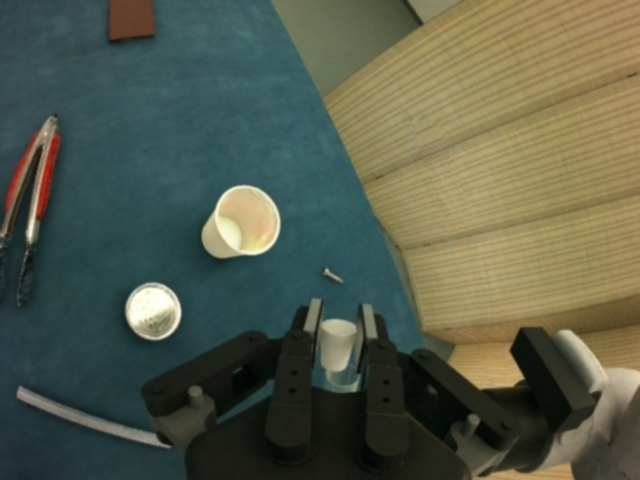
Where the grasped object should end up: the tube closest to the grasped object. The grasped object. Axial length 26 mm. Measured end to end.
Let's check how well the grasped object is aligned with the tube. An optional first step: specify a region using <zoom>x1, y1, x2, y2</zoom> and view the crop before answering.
<zoom>280, 310, 380, 410</zoom>
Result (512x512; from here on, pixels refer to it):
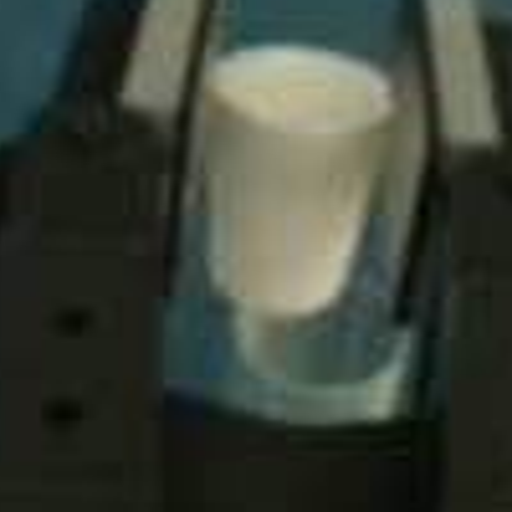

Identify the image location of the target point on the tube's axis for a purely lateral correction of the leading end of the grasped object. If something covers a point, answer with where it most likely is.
(328, 291)

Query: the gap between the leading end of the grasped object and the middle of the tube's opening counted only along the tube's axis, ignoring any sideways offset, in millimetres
6

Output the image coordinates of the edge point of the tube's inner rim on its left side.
(243, 314)

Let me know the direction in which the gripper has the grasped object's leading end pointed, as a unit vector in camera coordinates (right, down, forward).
[-0.11, 0.98, 0.17]

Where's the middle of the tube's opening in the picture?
(322, 326)

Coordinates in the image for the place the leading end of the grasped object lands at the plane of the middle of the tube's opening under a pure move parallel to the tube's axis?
(269, 317)

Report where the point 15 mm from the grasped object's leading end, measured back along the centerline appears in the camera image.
(291, 172)

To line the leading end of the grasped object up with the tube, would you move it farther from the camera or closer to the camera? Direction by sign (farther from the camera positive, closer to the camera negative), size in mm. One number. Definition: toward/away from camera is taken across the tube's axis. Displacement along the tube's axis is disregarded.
0

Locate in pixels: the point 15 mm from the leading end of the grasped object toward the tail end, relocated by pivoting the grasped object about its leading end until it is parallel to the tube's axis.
(289, 188)

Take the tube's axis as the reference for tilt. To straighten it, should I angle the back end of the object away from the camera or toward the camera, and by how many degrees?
Toward the camera, 12 degrees

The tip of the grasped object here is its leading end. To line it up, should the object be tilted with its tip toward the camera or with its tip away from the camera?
Tilt it 12° with its tip away from the camera.

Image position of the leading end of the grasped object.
(274, 282)

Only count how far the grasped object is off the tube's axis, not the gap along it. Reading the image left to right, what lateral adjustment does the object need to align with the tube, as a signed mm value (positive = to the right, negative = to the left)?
+6 mm

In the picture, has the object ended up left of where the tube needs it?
Yes
